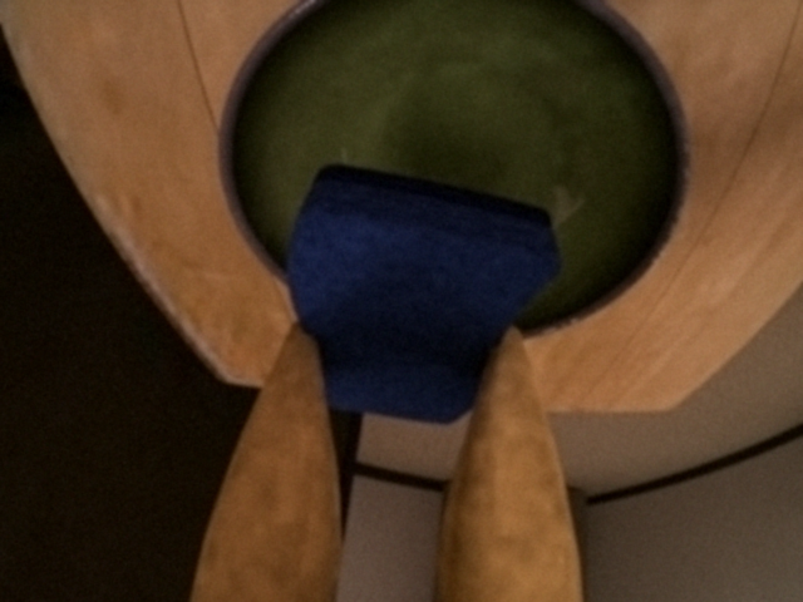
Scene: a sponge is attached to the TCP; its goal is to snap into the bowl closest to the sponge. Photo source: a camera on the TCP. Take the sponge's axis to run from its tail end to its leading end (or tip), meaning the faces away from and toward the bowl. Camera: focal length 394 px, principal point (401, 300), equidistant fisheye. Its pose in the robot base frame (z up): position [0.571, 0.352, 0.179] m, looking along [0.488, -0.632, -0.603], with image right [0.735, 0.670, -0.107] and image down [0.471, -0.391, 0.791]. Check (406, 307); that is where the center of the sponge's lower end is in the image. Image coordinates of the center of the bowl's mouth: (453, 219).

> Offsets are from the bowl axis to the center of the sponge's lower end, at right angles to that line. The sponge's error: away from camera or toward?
Away from the camera.
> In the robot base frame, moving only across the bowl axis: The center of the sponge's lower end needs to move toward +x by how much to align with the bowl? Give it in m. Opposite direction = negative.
0.0059
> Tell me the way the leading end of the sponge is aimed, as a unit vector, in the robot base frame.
[0.01, -0.01, -1.00]
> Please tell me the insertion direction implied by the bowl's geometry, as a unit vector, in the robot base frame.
[0.00, 0.00, -1.00]
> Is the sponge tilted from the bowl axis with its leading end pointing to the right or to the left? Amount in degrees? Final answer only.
0°
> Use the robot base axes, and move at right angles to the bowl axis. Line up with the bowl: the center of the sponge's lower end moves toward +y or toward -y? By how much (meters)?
0.0167 m +y
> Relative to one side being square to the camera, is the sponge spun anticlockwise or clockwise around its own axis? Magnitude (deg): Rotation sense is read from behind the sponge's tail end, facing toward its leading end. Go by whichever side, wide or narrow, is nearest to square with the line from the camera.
2° clockwise
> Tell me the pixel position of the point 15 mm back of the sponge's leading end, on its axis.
(402, 341)
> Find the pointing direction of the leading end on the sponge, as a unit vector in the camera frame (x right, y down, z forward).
[0.11, -0.78, 0.61]
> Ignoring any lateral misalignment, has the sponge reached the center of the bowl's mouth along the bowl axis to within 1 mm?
No
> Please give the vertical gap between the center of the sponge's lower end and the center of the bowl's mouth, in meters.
0.0418
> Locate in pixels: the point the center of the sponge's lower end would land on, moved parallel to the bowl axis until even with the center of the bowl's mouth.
(416, 230)
